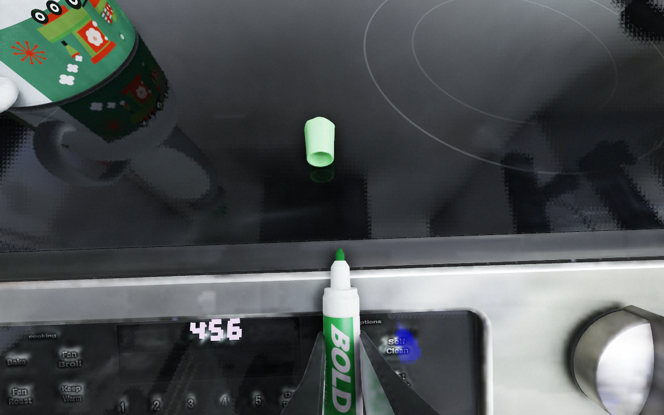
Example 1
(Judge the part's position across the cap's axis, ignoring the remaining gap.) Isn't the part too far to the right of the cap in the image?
Yes

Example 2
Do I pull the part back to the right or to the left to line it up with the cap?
left

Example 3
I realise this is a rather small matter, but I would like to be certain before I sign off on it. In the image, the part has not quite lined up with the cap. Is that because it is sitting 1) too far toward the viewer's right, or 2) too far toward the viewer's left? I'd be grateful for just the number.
1

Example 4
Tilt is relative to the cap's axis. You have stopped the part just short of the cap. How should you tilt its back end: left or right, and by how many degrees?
Right, 2°

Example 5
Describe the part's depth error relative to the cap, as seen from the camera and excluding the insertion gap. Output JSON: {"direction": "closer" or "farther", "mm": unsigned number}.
{"direction": "farther", "mm": 2}

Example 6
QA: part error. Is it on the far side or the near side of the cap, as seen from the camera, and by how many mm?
Far side, 2 mm

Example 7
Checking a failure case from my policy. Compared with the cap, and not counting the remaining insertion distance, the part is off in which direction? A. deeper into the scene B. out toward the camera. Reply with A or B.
A

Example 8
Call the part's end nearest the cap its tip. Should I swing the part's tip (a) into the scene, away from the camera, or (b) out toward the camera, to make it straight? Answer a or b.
a
